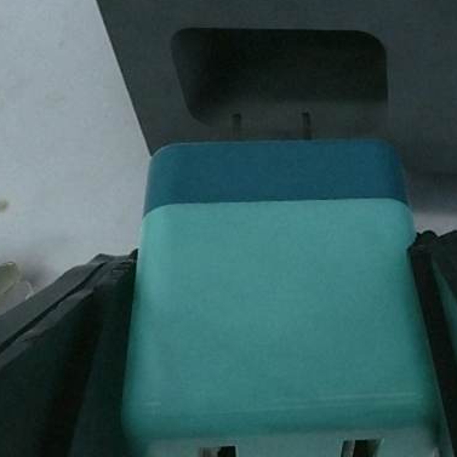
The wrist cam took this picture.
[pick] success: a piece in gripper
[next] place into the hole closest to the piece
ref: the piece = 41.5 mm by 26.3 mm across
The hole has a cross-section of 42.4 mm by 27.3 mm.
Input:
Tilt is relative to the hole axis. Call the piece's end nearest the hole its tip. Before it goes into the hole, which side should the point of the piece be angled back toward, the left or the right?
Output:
It should be angled back toward the right.
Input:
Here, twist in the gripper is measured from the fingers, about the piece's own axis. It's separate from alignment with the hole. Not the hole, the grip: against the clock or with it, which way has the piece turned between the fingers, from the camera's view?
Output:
with
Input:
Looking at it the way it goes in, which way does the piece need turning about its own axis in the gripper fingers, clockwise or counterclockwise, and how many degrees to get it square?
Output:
9° counterclockwise
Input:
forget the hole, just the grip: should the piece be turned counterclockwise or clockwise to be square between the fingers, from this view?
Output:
counterclockwise
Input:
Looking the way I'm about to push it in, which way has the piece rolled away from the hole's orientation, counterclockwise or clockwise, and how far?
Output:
Clockwise, 8°.
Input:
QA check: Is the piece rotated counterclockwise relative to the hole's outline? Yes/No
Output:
No
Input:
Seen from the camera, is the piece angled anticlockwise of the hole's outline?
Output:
No
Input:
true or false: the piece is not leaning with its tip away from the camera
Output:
false
